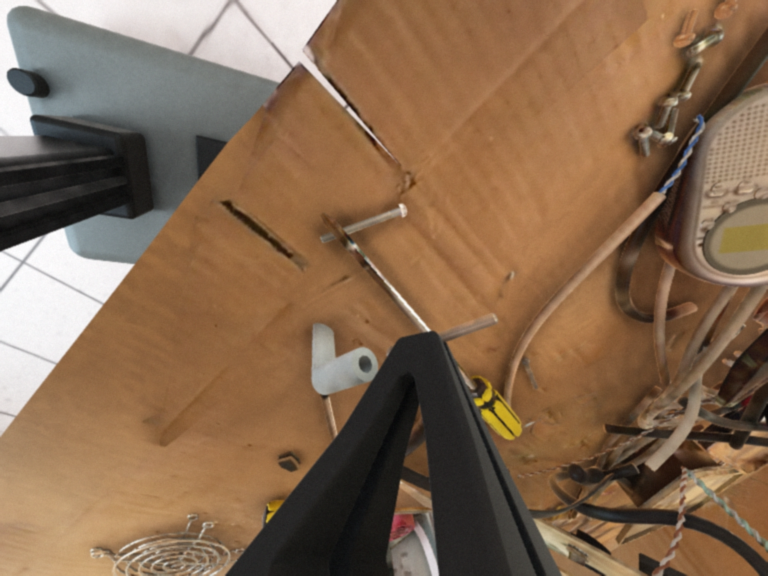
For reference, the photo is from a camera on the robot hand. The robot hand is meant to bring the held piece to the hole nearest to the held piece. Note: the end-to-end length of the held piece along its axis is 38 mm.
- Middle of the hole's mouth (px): (365, 363)
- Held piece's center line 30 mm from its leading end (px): (470, 326)
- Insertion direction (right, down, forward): [-0.68, 0.41, 0.61]
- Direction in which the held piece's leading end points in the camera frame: [-0.81, 0.41, 0.42]
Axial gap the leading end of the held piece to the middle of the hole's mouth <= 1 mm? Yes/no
No
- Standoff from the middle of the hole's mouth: 12.7 mm
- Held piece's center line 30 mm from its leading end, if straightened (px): (462, 329)
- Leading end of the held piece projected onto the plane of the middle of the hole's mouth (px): (365, 365)
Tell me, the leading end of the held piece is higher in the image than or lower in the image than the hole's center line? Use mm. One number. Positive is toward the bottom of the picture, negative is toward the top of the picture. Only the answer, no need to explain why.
0.4
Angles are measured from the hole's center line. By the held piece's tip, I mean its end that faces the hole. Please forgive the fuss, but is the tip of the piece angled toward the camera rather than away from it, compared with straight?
Yes
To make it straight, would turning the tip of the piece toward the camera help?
No
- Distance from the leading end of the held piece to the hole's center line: 0.4 mm
